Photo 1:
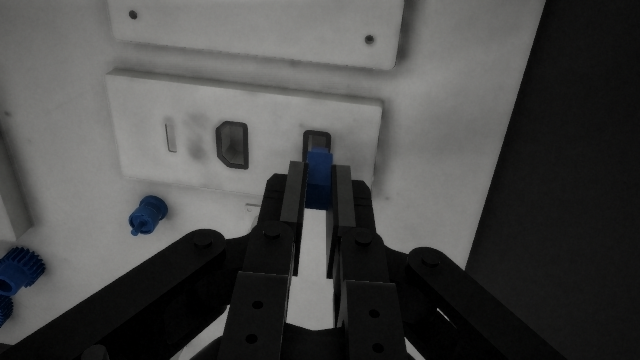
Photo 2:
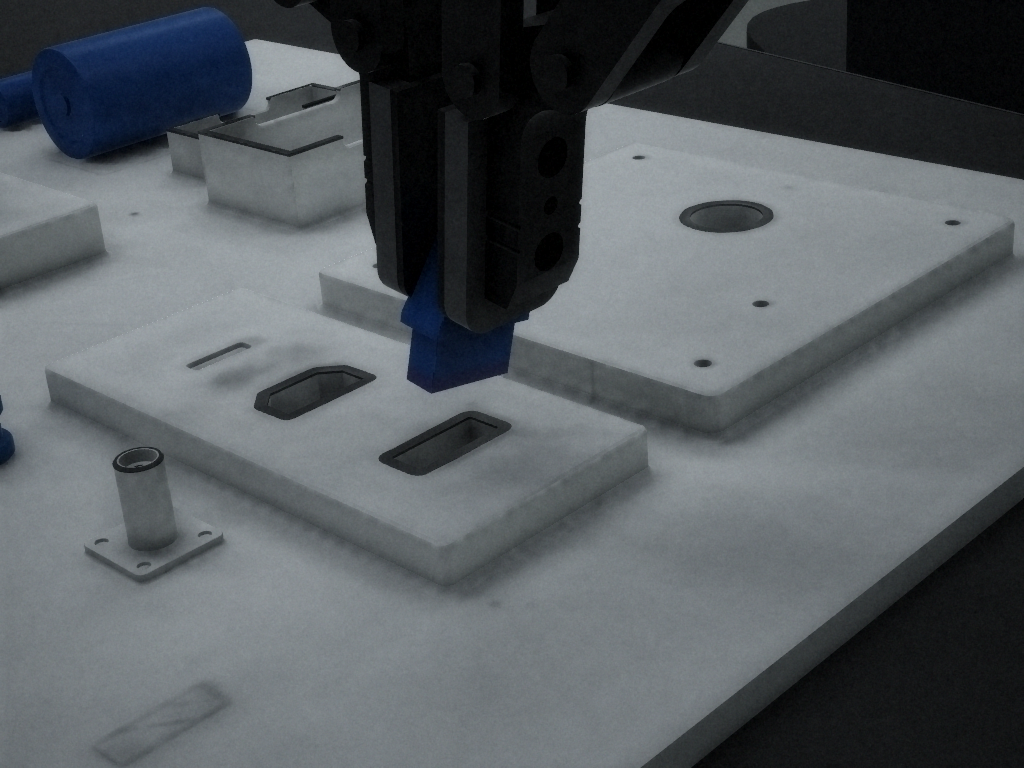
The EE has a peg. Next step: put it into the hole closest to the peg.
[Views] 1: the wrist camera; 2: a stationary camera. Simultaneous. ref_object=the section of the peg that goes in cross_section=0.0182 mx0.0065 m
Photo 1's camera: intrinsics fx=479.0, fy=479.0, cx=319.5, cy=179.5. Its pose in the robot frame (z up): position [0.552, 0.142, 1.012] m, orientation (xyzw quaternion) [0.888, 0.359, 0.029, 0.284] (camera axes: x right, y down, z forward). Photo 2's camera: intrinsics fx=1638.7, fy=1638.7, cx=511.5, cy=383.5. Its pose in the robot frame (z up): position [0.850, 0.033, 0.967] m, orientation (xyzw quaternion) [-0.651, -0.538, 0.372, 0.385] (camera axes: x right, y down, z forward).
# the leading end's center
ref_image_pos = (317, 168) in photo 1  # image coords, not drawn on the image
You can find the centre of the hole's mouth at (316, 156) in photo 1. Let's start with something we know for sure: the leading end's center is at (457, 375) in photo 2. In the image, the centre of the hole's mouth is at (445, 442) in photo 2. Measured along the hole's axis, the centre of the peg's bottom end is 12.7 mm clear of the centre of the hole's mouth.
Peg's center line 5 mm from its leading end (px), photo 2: (461, 349)
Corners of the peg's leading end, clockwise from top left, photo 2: (405, 379), (482, 358), (508, 372), (431, 394)
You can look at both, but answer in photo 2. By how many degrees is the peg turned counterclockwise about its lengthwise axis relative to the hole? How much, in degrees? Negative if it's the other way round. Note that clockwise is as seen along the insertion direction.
-2
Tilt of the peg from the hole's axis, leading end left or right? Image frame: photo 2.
Left
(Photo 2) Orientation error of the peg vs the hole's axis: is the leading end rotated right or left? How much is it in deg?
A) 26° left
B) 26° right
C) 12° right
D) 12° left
D
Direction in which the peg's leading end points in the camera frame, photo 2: [-0.14, 0.90, 0.41]
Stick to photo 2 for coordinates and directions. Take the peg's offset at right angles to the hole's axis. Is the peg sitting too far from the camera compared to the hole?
No
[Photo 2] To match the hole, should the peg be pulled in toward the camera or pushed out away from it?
Pushed out
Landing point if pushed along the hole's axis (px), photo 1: (322, 153)
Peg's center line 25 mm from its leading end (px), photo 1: (317, 195)
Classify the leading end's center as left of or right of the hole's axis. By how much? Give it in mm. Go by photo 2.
Right, 3 mm
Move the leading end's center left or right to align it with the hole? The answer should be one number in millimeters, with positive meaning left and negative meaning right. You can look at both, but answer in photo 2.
3
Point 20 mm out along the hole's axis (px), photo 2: (435, 337)
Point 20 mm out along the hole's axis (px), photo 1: (307, 180)
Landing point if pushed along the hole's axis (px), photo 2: (463, 442)
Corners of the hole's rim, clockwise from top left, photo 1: (308, 134), (326, 136), (323, 176), (306, 174)
